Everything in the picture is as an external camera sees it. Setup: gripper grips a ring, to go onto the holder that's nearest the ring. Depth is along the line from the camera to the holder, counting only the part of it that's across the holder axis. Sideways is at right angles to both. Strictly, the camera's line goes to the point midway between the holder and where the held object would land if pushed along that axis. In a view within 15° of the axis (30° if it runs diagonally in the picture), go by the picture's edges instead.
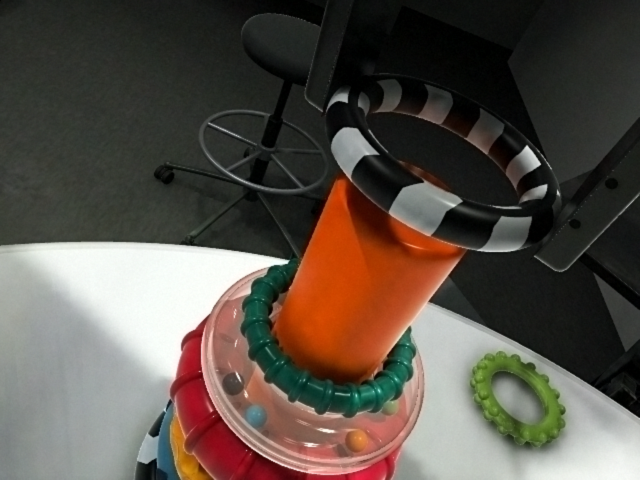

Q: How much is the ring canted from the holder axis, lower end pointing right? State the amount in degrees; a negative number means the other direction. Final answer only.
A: 0
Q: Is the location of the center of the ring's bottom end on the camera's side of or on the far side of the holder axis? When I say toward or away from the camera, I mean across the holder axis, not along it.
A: camera's side
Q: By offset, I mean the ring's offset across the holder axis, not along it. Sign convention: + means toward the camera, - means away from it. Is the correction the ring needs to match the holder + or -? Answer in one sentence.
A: The correction is -.
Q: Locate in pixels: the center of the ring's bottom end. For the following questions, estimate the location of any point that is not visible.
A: [434, 171]
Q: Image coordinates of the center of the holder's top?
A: [410, 197]
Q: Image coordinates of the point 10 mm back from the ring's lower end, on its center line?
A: [454, 138]
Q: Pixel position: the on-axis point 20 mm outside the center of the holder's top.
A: [445, 137]
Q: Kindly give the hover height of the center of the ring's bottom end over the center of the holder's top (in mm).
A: 13.1
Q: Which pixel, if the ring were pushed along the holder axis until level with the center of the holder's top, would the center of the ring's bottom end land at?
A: [411, 210]
